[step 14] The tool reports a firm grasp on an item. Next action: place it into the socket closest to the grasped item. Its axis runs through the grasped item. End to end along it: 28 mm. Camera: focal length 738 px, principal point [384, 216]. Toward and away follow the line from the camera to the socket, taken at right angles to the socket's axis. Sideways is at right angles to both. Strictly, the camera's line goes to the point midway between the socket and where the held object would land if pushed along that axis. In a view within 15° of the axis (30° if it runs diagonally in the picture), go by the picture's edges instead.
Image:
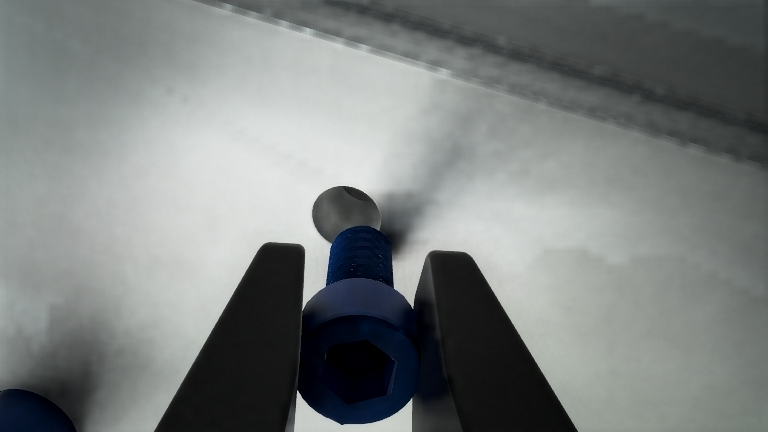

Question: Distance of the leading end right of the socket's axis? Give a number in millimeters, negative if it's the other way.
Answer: 4

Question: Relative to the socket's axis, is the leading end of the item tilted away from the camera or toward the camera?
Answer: away

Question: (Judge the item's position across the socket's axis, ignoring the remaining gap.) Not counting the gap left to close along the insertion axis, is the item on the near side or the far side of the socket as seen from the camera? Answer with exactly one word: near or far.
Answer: far

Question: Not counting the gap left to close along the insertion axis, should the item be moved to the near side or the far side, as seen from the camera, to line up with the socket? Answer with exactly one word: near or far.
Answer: near

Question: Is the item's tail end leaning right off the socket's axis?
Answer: yes
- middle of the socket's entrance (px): [346, 218]
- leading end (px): [361, 252]
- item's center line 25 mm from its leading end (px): [357, 354]
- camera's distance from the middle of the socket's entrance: 9.7 cm
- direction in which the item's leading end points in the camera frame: [-0.02, -0.36, 0.93]
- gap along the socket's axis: 1 mm
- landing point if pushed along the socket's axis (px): [362, 247]
